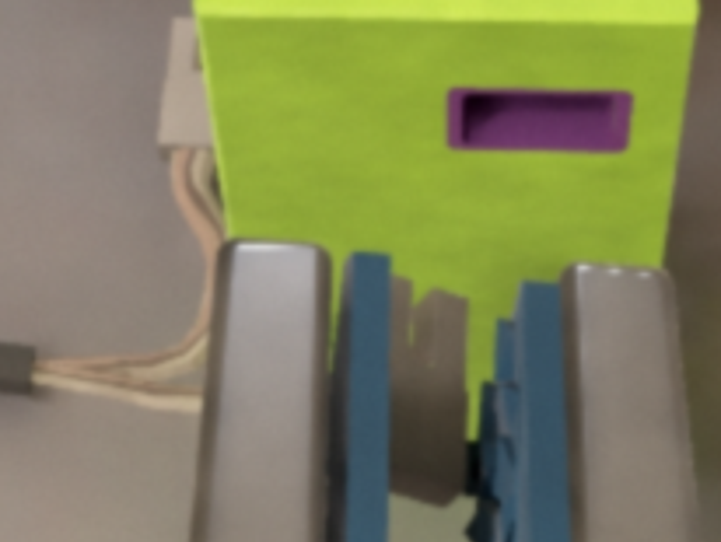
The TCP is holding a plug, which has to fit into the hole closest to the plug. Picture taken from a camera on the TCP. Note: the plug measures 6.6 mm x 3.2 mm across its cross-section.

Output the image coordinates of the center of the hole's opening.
(538, 120)
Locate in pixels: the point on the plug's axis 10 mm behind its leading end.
(406, 437)
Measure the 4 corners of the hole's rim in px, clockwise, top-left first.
(462, 93), (617, 96), (612, 147), (462, 144)
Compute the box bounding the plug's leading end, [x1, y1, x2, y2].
[355, 266, 470, 320]
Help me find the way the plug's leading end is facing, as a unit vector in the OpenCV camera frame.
[0.06, -0.82, 0.58]
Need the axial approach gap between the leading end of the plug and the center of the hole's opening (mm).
12.5
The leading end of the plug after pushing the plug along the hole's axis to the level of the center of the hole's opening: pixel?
(419, 118)
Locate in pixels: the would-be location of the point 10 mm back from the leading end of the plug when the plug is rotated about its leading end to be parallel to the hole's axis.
(407, 444)
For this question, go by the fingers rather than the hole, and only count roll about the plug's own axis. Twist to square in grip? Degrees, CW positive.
-21°
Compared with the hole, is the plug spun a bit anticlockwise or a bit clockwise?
clockwise
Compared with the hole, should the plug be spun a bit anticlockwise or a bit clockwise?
anticlockwise
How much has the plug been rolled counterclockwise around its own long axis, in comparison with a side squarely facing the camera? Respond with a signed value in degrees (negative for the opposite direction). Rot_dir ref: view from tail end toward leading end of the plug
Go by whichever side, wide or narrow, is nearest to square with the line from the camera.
-27
